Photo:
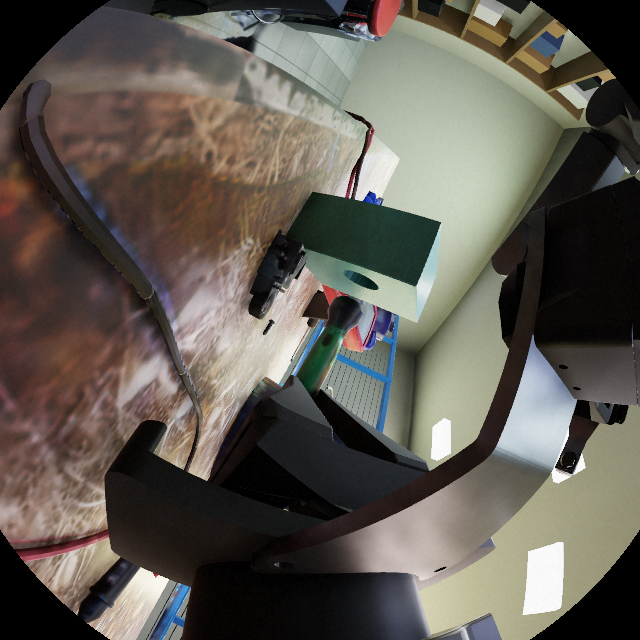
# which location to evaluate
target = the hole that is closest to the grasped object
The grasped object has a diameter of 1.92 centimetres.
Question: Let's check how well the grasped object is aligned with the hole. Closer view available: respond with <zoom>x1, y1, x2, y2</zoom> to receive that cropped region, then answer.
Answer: <zoom>250, 250, 420, 420</zoom>
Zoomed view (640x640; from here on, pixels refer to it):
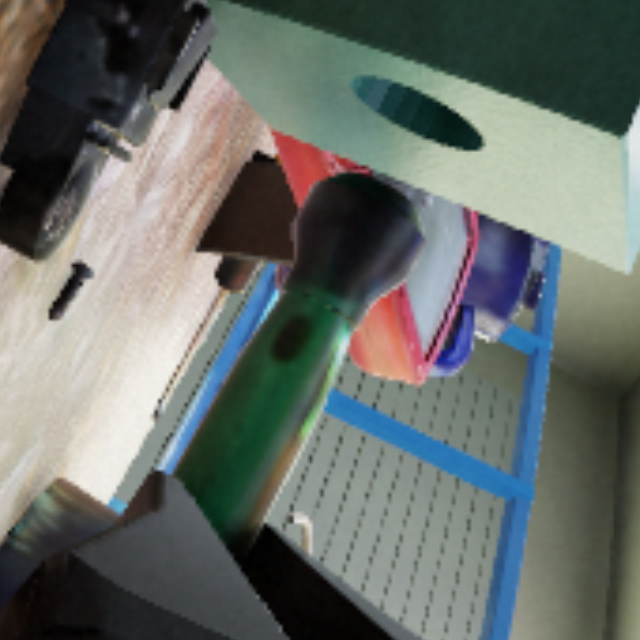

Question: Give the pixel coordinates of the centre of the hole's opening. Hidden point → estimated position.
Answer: x=417, y=114

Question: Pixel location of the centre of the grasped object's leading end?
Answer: x=379, y=194

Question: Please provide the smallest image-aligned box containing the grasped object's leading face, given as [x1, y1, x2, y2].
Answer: [333, 166, 426, 221]

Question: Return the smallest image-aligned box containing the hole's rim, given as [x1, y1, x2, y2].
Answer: [350, 75, 485, 151]

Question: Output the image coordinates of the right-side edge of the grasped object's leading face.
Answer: x=425, y=219

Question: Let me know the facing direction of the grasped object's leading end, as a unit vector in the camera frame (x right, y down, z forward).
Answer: [0.47, -0.87, 0.17]

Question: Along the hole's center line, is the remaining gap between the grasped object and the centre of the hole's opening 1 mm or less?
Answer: no

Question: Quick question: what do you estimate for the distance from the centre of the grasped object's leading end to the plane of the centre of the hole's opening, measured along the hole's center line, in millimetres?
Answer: 10.1

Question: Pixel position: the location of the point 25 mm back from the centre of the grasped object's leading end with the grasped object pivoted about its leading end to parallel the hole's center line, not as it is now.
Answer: x=305, y=343

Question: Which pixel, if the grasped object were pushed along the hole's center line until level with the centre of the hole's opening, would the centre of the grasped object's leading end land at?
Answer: x=407, y=136

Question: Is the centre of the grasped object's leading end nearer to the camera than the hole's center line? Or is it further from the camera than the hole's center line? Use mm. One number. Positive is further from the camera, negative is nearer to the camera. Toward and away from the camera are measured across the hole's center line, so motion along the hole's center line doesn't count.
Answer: 13.3

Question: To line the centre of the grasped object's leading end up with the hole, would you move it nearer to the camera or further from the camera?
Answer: nearer

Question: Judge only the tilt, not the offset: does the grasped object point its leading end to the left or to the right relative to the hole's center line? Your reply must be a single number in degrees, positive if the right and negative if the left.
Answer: 1

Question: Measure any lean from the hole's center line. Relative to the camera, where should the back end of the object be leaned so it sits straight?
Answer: Away from the camera

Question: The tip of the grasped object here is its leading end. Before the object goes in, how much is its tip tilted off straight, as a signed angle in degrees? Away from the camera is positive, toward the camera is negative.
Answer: +6°

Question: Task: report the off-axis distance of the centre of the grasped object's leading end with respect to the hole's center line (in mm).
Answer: 13.3
